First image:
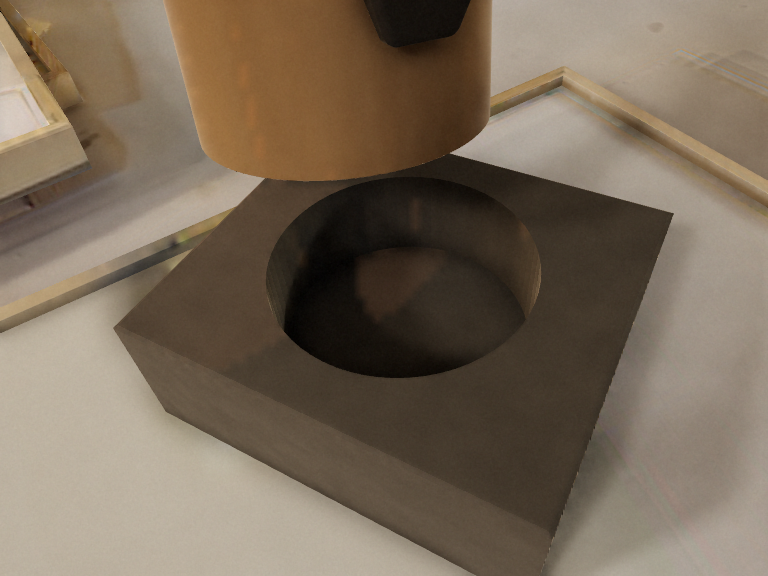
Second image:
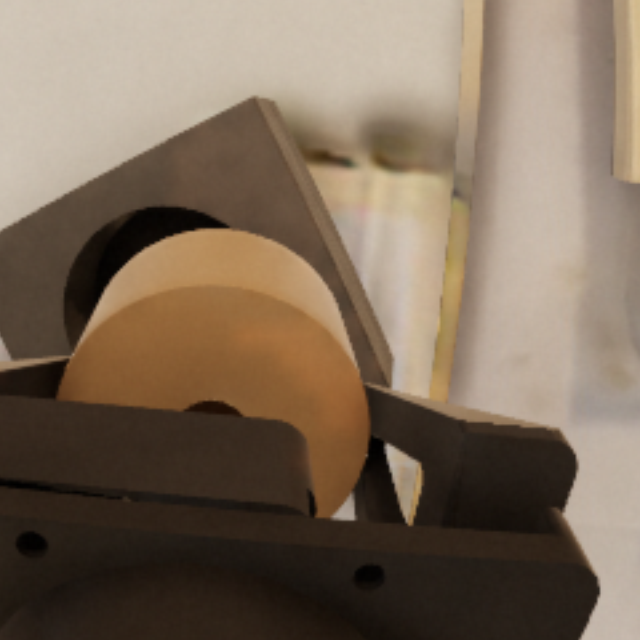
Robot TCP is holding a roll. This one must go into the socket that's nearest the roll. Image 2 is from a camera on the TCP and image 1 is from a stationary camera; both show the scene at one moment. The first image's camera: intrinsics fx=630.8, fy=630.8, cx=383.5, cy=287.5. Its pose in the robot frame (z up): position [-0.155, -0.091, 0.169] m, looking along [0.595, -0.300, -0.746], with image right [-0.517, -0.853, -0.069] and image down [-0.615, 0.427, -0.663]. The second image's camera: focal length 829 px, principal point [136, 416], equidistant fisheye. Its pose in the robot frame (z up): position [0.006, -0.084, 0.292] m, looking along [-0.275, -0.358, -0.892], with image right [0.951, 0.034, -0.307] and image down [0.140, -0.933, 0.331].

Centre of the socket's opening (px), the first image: [401, 263]
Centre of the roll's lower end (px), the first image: [345, 119]
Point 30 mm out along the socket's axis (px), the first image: [394, 168]
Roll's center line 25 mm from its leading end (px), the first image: [332, 8]
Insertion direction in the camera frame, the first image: [0.07, 0.66, 0.75]
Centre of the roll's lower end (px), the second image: [217, 352]
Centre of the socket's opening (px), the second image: [167, 318]
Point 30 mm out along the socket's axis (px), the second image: [138, 342]
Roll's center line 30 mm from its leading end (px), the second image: [214, 401]
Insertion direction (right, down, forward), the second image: [0.31, -0.33, 0.89]
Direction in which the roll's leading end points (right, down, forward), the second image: [0.12, -0.45, 0.89]
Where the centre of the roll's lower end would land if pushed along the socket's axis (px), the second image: [239, 326]
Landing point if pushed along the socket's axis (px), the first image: [358, 215]

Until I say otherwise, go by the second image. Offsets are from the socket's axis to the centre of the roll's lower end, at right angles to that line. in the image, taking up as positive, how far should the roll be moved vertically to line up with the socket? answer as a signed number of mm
+0.8 mm

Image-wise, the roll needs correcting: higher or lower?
Higher

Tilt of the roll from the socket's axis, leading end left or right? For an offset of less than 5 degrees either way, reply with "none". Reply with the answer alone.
Left

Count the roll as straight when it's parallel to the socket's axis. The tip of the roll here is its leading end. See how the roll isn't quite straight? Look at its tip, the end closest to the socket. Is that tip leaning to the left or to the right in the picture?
Left

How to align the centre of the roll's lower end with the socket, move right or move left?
Left

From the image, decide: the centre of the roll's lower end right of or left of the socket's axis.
Right

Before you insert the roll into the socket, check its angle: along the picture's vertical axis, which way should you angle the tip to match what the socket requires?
Down

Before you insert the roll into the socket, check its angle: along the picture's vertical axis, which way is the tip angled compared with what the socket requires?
Up

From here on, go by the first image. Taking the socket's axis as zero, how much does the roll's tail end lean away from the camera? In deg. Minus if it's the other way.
+13
